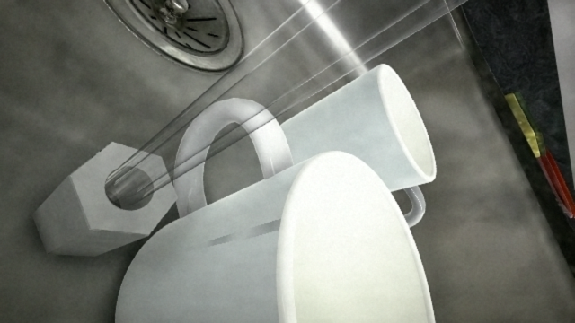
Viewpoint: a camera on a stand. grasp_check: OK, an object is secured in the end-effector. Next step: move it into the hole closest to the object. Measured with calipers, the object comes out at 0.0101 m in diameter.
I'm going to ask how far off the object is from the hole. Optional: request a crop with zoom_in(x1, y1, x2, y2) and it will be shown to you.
zoom_in(60, 110, 210, 260)
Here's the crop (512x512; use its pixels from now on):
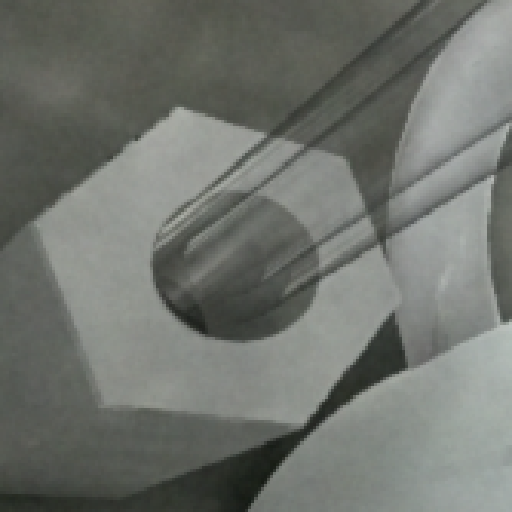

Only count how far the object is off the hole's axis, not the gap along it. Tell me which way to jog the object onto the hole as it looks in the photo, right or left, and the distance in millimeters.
Right, 2 millimeters

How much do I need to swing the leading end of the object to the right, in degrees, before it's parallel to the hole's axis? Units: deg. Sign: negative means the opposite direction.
-1

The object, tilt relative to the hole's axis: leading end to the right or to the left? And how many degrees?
right, 1 deg
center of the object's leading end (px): x=225, y=262
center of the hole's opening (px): x=240, y=264
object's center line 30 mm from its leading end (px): x=417, y=121
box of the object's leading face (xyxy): [153, 202, 291, 324]
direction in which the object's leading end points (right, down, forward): [-0.73, 0.34, 0.59]
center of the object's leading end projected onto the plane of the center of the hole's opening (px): x=216, y=269
